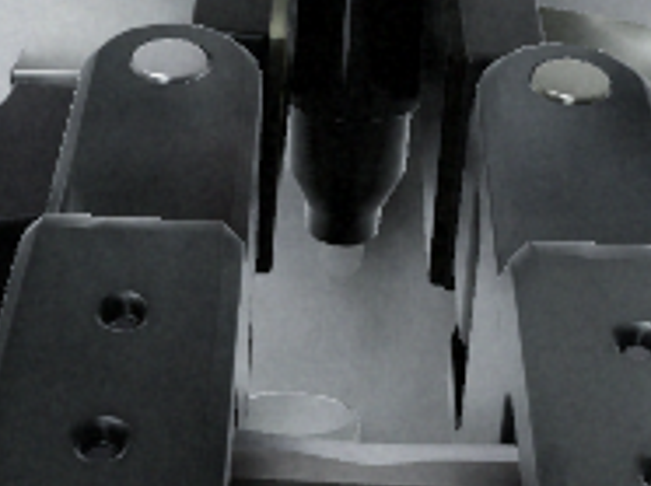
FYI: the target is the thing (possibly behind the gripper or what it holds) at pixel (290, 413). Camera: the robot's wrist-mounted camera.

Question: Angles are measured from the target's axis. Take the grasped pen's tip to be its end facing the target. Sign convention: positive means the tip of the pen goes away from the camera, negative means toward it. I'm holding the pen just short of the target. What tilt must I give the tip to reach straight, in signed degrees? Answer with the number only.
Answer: -17.9
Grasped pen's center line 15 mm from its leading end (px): (346, 143)
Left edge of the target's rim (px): (229, 411)
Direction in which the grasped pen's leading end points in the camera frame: [-0.04, 0.92, 0.40]
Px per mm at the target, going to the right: 10.4
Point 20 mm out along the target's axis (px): (296, 210)
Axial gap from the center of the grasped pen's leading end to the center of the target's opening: 13.2 mm
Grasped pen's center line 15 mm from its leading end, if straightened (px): (343, 126)
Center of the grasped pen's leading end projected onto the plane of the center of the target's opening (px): (334, 415)
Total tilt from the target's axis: 18.0°
